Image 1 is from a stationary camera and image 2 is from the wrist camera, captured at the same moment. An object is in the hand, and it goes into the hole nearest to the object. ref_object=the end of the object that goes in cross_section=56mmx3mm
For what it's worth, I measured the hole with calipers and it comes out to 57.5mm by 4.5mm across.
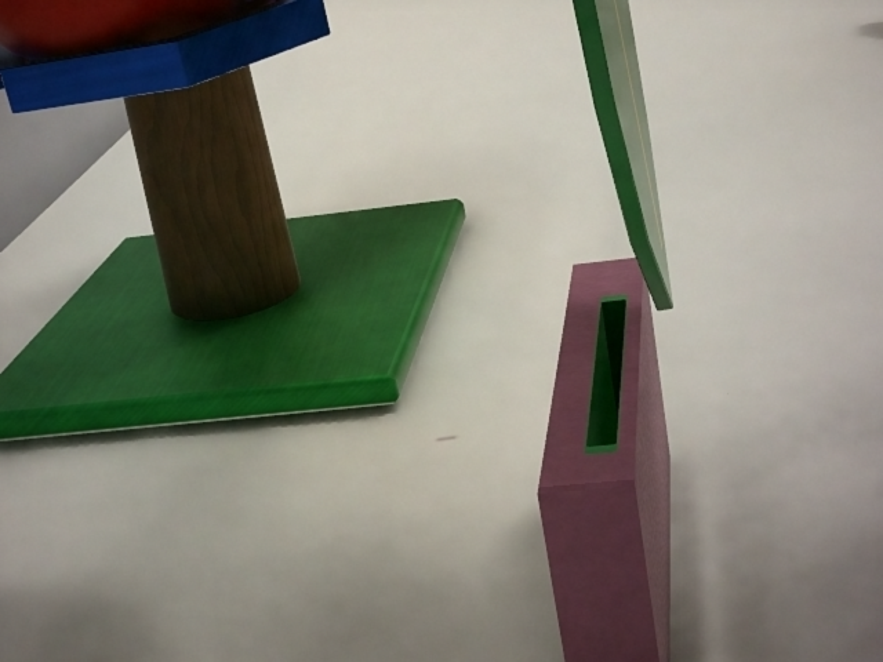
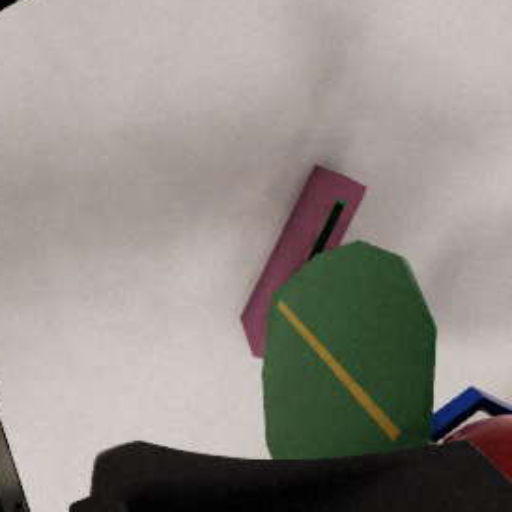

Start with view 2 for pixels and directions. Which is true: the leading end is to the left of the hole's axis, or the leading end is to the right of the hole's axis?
left
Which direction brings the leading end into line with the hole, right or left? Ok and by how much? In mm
right, 18.2 mm
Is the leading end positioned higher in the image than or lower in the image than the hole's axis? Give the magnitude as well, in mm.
lower, 14.3 mm
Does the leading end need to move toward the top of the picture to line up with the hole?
yes
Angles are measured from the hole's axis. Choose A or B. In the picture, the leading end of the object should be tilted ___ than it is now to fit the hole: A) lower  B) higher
B
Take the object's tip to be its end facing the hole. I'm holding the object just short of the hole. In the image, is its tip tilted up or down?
Down
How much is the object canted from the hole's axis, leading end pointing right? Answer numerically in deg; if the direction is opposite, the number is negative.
-5
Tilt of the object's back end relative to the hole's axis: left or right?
right
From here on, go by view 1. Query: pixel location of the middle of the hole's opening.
[608, 366]
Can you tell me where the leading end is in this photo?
[665, 309]
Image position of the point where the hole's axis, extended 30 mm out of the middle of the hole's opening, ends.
[583, 194]
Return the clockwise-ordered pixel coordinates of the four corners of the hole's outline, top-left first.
[601, 301], [626, 299], [616, 444], [586, 447]
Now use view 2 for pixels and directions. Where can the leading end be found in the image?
[274, 295]
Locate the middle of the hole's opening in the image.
[312, 260]
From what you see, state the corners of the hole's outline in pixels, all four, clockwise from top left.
[336, 201], [344, 205], [289, 318], [280, 315]
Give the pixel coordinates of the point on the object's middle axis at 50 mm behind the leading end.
[314, 340]
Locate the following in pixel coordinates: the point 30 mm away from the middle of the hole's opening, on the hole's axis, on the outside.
[333, 282]
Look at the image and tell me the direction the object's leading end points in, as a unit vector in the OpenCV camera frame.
[-0.39, -0.13, 0.91]
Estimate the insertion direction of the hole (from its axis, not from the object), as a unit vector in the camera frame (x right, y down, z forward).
[-0.32, -0.16, 0.93]
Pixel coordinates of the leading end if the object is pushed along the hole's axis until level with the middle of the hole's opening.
[274, 295]
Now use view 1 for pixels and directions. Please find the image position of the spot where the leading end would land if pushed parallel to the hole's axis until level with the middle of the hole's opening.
[665, 311]
